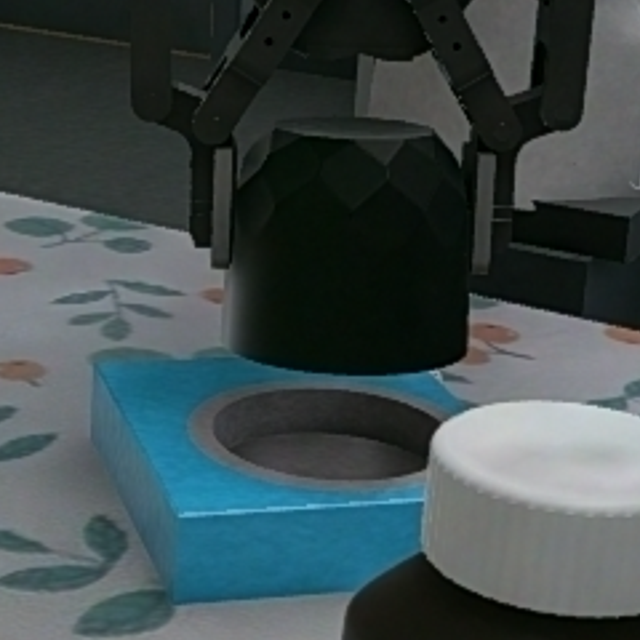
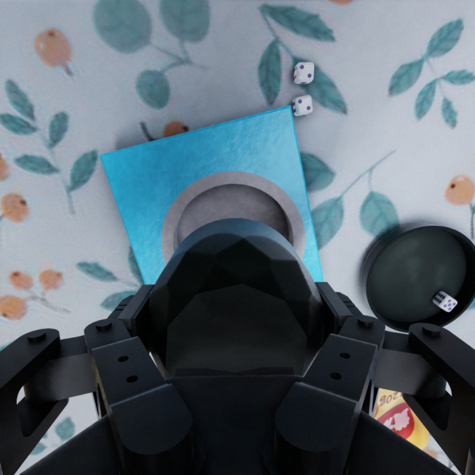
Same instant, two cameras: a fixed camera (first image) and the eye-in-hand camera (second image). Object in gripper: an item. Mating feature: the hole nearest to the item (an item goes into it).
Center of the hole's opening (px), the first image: [331, 431]
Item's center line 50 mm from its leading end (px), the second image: [235, 329]
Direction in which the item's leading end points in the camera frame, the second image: [-0.01, -0.18, 0.98]
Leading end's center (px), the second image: [235, 287]
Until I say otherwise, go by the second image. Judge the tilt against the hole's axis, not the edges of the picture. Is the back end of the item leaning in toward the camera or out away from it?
toward
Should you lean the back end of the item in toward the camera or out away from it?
away
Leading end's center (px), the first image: [343, 342]
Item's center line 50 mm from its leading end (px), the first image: [351, 183]
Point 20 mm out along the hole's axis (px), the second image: [234, 254]
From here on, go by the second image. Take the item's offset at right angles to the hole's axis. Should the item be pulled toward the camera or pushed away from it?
pulled
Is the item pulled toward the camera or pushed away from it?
pushed
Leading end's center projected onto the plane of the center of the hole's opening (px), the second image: [234, 264]
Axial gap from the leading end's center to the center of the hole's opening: 35.4 mm
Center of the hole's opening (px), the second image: [233, 244]
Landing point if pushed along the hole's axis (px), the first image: [336, 448]
